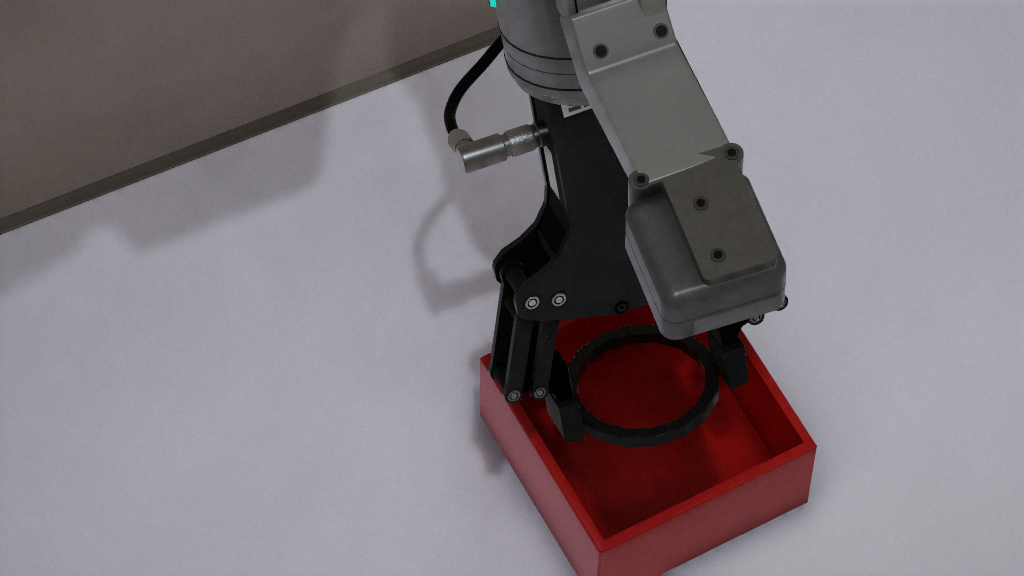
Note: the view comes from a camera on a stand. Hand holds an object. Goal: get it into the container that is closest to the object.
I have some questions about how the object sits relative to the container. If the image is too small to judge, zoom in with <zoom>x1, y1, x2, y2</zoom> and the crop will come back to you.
<zoom>380, 36, 920, 576</zoom>
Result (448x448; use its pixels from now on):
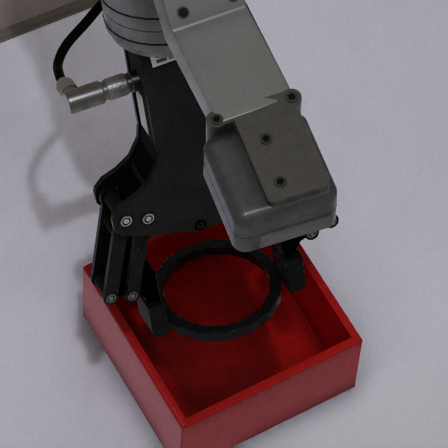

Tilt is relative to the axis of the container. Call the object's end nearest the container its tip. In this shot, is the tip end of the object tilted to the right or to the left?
It's tilted to the right.

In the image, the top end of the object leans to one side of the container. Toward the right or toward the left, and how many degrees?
Toward the left, 7°

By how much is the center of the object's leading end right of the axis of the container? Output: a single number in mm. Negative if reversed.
-2

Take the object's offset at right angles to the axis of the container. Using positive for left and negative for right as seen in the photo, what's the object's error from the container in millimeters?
+2 mm

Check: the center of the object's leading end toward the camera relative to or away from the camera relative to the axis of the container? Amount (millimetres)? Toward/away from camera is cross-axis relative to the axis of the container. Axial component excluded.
toward, 6 mm

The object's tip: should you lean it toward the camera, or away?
away

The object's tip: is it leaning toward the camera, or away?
toward

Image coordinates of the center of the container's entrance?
[222, 302]

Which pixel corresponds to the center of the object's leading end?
[217, 293]

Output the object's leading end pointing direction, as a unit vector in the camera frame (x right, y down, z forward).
[0.09, 0.70, 0.71]

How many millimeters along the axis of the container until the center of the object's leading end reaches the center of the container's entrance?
20 mm

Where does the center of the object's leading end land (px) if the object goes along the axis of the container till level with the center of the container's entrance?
[215, 314]

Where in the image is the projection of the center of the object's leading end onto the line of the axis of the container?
[224, 282]
